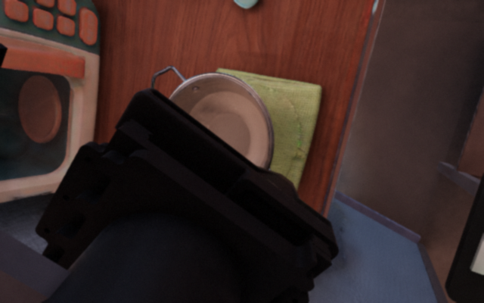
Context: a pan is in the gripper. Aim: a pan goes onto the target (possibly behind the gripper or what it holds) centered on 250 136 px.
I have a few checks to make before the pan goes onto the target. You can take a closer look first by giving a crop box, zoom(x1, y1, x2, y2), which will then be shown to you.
zoom(150, 30, 420, 300)
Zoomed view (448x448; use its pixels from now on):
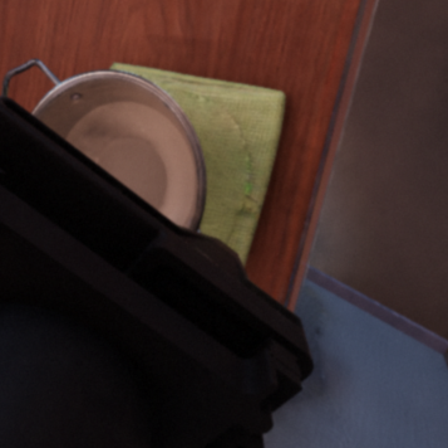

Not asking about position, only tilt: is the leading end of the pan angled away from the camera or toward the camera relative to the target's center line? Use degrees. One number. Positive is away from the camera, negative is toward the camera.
0.7

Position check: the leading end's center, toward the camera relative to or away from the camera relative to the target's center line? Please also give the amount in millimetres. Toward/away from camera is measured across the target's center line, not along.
6.8 mm away

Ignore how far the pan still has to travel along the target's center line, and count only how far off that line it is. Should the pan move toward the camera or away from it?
toward
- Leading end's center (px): [130, 179]
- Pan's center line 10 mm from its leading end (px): [121, 180]
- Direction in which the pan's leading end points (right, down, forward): [0.42, -0.09, 0.90]
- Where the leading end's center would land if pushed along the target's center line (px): [155, 176]
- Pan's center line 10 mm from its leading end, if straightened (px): [120, 180]
